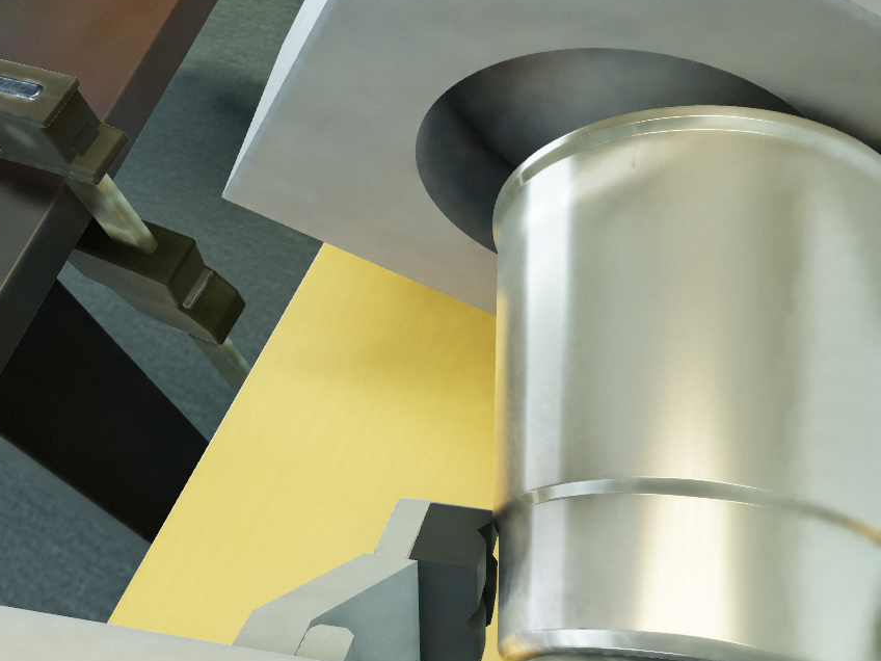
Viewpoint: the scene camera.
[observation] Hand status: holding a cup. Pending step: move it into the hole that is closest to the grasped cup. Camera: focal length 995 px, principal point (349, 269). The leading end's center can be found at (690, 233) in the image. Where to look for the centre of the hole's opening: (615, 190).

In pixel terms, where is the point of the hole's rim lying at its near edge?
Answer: (629, 49)
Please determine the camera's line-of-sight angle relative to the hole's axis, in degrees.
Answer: 56°
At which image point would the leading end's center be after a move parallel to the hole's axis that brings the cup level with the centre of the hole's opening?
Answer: (693, 213)
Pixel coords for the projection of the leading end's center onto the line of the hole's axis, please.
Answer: (611, 210)
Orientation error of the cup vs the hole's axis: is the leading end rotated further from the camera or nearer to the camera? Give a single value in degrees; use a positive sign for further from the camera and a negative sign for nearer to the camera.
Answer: 2
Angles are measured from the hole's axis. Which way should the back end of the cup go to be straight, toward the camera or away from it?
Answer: Away from the camera, by 2°.
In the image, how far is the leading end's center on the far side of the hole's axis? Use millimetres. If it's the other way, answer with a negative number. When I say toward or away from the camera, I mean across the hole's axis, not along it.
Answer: 4
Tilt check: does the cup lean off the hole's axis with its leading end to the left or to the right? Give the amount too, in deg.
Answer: left, 6°
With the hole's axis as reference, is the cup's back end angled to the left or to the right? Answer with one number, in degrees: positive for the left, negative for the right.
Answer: -6
